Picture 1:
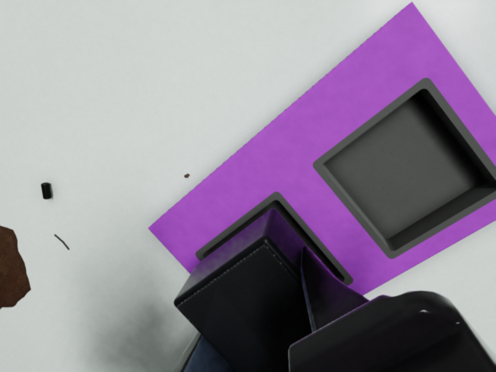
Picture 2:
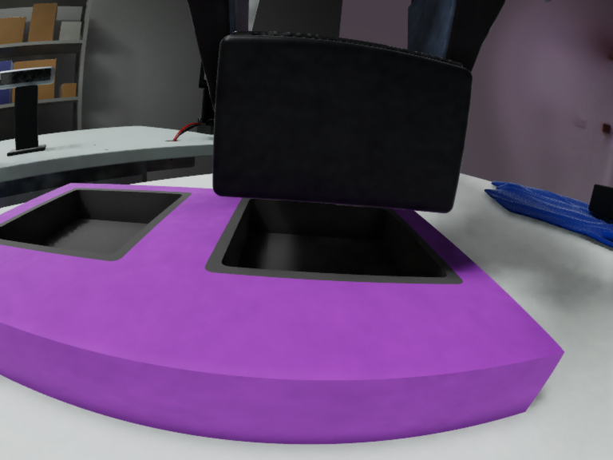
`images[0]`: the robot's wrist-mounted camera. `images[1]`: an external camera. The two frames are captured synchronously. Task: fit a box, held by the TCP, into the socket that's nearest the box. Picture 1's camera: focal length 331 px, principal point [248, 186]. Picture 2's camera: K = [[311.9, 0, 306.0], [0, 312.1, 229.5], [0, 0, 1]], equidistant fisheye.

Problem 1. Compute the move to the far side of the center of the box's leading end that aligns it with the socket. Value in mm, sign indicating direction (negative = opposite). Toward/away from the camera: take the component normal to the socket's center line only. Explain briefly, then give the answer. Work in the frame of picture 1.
Picture 1: leading end at [268, 277], socket at [271, 267]
Picture 2: leading end at [326, 179], socket at [328, 229]
Let g be the gap along the axis, d the offset away from picture 1's camera, and s the offset to the right in picture 1
s ≈ -0.2 mm
In picture 1 it looks 4.6 mm out along the axis: 0.52 g + 0.85 d = 4.6
In picture 2 it looks 12.6 mm out along the axis: 0.94 g + 0.25 d + 0.22 s = 12.6
Solving: g = 14.3 mm, d = -3.4 mm
Answer: 3.4
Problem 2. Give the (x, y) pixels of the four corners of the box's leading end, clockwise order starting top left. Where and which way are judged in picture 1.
[195, 264], [274, 205], [346, 290], [264, 339]
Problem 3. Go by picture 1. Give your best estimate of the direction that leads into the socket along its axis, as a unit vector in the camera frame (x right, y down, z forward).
[0.18, -0.29, 0.94]
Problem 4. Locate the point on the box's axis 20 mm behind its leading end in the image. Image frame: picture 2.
[333, 102]
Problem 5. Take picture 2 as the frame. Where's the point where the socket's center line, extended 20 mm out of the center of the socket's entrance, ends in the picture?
[337, 158]
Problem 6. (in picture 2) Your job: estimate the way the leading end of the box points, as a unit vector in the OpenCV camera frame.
[-0.09, 0.93, 0.35]
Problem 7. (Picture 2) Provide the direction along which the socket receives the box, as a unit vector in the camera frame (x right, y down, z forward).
[-0.10, 0.93, 0.35]
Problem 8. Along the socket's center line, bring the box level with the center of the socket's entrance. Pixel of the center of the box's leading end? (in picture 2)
[320, 231]
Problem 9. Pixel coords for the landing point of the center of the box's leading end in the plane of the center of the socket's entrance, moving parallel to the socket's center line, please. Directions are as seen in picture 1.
[272, 260]
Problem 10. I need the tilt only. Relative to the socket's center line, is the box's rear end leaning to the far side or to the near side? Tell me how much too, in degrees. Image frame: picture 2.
0°
